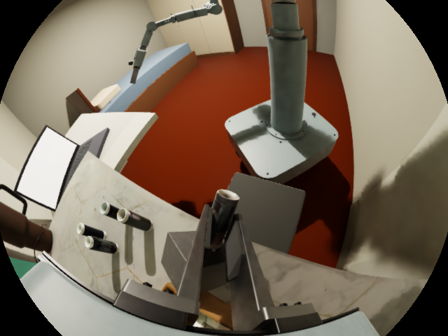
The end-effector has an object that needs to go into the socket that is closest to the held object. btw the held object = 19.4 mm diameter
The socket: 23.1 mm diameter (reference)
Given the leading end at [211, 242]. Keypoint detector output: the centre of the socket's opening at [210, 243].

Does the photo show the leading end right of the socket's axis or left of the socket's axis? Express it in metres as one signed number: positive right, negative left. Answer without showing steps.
0.0004

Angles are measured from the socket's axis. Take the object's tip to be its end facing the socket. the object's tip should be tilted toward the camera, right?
yes

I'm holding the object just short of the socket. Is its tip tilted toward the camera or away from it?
Away from the camera.

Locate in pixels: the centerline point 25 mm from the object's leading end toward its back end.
[218, 221]

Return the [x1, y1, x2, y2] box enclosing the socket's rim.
[198, 236, 221, 251]

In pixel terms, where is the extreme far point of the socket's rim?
[212, 237]

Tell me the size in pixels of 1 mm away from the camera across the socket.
0.6

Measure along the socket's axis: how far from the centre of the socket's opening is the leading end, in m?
0.0019 m

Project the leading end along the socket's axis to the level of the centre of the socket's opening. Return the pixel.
[210, 243]
